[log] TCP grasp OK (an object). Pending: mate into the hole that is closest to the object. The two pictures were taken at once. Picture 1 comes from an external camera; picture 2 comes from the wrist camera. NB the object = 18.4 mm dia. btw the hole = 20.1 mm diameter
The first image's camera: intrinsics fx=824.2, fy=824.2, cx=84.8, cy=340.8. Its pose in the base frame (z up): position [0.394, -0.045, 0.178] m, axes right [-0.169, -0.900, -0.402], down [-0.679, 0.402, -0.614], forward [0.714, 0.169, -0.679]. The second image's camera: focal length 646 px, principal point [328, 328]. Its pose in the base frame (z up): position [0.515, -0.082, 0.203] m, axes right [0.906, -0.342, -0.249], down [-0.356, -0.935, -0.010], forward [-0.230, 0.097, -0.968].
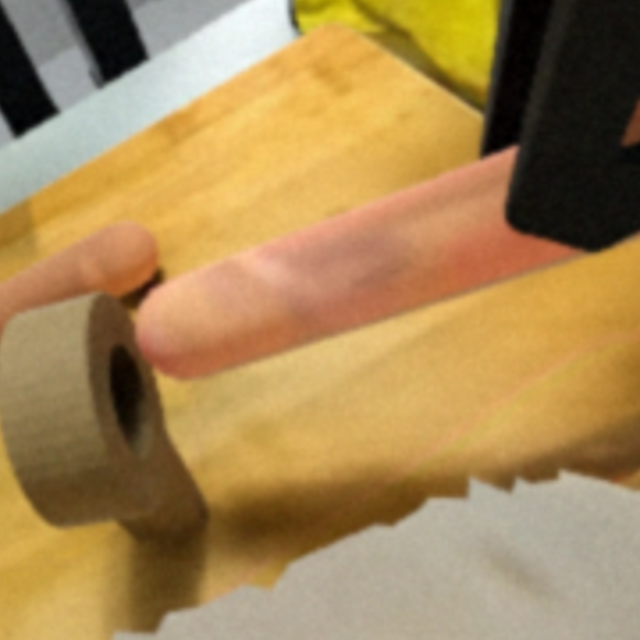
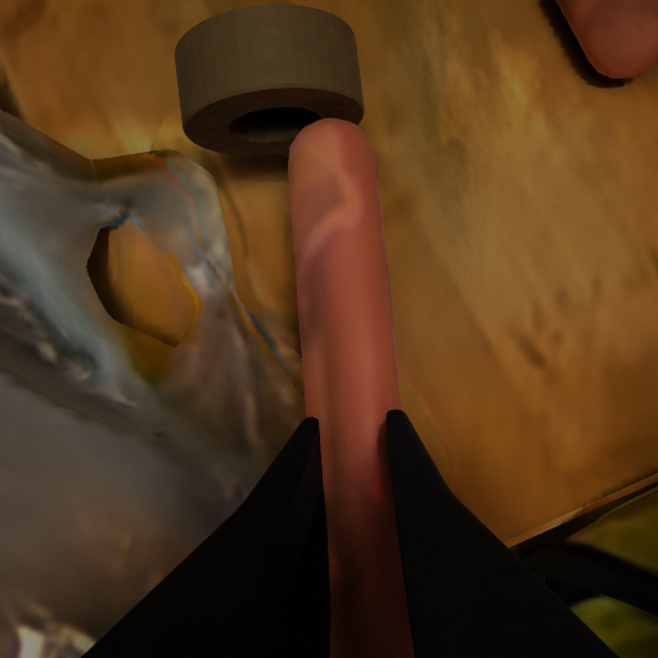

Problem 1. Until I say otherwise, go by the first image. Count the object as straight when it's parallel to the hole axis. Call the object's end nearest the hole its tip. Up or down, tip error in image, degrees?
Down 5°
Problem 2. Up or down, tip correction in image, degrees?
Up 5°
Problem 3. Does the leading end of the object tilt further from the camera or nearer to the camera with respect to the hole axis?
further
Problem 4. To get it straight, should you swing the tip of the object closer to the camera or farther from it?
closer
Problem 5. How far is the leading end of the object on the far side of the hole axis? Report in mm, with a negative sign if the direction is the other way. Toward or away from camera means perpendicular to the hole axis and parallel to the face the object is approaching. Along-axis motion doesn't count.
7
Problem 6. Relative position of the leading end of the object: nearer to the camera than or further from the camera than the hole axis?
further
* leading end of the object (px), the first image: [140, 345]
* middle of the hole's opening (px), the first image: [131, 400]
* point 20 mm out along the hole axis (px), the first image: [244, 374]
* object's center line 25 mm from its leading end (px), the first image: [270, 299]
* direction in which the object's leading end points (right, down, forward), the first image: [-0.85, 0.31, 0.42]
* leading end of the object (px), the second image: [327, 122]
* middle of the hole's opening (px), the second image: [275, 125]
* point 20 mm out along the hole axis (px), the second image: [286, 216]
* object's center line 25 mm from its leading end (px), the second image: [338, 235]
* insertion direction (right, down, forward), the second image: [-0.12, -0.99, 0.04]
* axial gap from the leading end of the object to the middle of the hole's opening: 2 mm
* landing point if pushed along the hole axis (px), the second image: [326, 114]
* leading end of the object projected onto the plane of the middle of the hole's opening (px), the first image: [131, 347]
